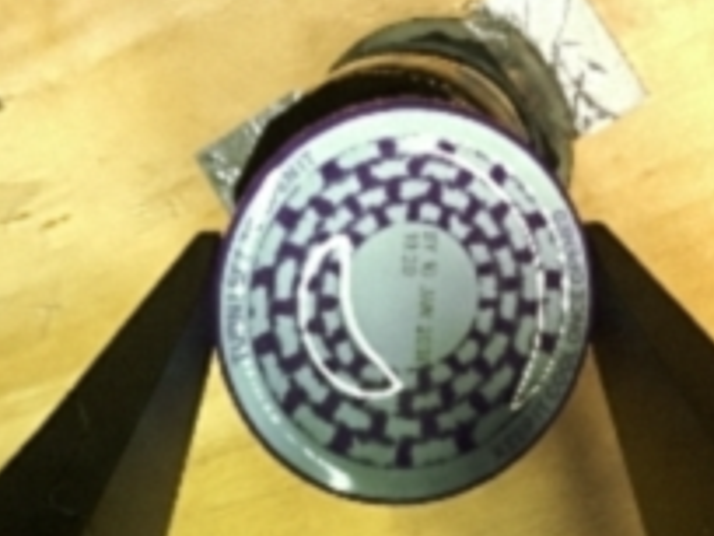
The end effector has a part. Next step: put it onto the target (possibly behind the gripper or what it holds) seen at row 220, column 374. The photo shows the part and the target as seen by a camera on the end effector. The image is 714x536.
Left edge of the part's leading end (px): (214, 290)
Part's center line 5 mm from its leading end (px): (409, 292)
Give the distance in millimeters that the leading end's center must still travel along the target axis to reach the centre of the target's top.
Can't tell exactly when looking along the axis: probably 5 to 21 mm. A side view would help.
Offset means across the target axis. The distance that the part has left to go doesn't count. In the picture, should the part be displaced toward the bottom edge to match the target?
No
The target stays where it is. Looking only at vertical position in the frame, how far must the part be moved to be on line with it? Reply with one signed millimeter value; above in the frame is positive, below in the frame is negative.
+8 mm
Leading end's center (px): (407, 285)
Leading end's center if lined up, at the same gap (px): (358, 238)
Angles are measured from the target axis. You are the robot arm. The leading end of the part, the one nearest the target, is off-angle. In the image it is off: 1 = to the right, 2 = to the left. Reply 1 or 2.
2
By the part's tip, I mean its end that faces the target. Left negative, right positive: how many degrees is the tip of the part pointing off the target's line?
-11°
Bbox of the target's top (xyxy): [232, 75, 519, 372]
